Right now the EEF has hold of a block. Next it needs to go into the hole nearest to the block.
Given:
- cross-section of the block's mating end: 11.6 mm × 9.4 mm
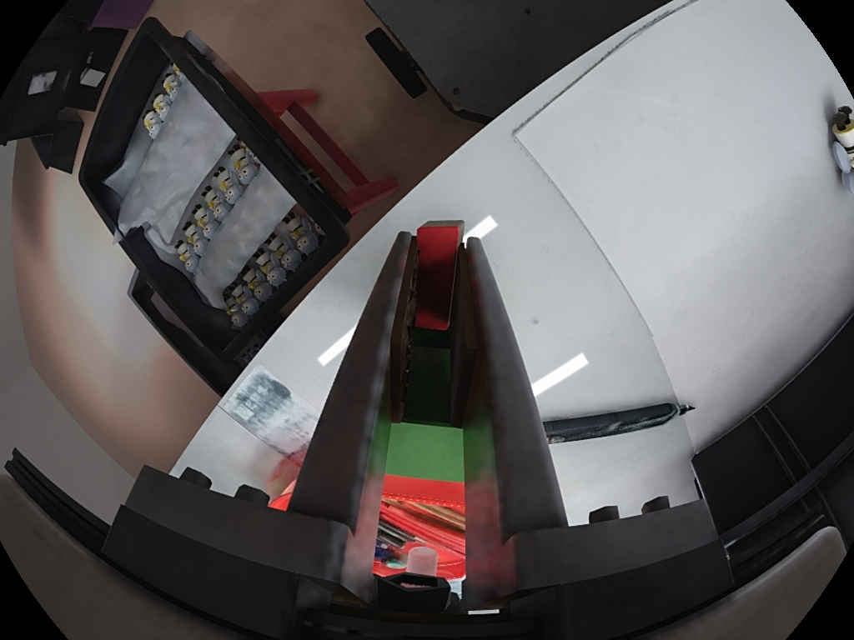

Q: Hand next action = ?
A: Roll the block 12° anticlockwise, as seen from its tail end. Then slide it straight in.
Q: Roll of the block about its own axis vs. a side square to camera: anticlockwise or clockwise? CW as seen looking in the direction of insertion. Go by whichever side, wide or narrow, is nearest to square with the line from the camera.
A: Clockwise
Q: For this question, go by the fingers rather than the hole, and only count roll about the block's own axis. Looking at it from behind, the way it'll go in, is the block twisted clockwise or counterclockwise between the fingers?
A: clockwise
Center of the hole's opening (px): (433, 335)
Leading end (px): (433, 322)
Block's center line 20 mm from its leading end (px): (437, 266)
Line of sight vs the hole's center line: 57°
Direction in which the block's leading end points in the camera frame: [-0.05, 0.85, 0.52]
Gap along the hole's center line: 5.1 mm
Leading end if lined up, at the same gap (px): (434, 323)
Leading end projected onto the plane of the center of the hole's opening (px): (432, 335)
